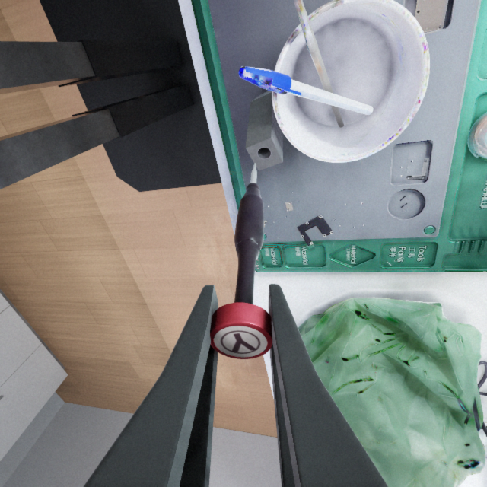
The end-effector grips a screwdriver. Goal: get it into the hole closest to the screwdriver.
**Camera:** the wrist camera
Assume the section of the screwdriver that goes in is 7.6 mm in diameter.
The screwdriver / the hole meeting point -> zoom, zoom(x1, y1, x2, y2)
zoom(190, 110, 290, 210)
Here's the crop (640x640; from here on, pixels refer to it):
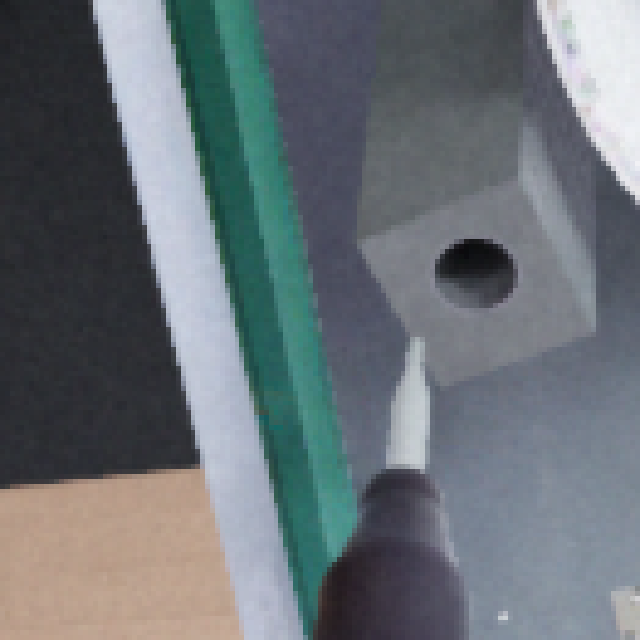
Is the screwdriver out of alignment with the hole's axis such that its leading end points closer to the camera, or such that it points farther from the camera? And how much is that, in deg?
15° farther
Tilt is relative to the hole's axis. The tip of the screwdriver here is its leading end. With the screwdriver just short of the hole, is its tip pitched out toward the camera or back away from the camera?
Back away from the camera
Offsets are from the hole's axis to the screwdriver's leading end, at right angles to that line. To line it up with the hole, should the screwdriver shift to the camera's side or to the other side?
the camera's side
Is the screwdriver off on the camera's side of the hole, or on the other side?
the other side
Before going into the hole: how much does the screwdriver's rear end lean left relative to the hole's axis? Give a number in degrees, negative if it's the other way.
0
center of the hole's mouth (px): (475, 275)
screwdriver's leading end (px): (416, 339)
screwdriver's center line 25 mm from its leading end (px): (407, 450)
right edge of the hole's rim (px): (517, 277)
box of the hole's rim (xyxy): [433, 239, 517, 310]
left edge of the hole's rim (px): (433, 273)
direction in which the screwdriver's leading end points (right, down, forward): [0.06, -0.61, 0.79]
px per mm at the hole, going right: 10.0
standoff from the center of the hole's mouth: 7 mm
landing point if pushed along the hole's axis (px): (419, 295)
